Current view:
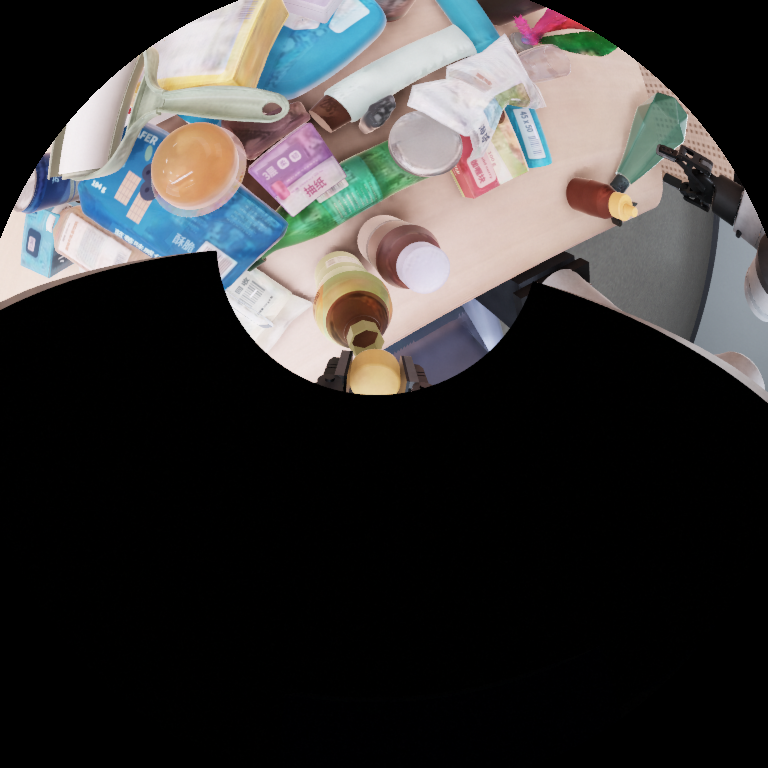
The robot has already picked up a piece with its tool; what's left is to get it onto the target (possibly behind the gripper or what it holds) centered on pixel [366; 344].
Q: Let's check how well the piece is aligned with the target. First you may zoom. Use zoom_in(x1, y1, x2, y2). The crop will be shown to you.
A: zoom_in(300, 310, 410, 420)
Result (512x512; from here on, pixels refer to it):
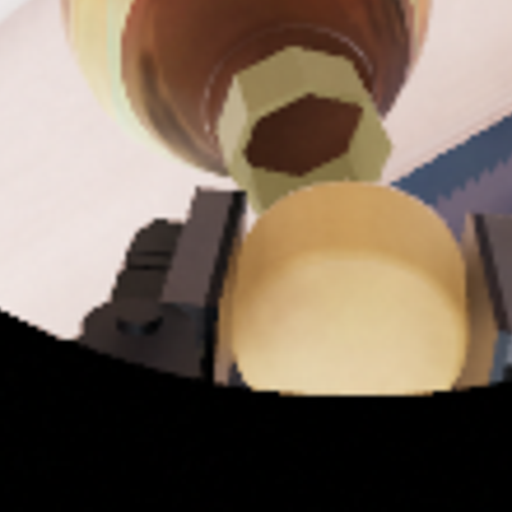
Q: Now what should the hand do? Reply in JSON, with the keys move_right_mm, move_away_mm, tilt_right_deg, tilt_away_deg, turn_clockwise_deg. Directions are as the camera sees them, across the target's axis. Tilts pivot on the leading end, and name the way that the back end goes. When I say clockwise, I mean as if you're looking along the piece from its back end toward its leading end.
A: {"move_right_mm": 0.6, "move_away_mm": -1.5, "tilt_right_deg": 13, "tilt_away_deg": 4, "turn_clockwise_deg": 0}
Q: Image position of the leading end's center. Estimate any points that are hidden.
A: x=350, y=273
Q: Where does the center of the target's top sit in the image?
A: x=311, y=158
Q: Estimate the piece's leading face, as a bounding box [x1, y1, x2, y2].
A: [236, 177, 463, 360]
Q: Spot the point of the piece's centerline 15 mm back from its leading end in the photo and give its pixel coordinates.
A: x=348, y=342
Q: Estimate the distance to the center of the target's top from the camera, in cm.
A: 20.1 cm
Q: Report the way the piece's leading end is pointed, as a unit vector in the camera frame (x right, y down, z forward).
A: [-0.01, -0.63, 0.78]
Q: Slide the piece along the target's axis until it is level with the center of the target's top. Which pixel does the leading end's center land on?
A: x=310, y=167
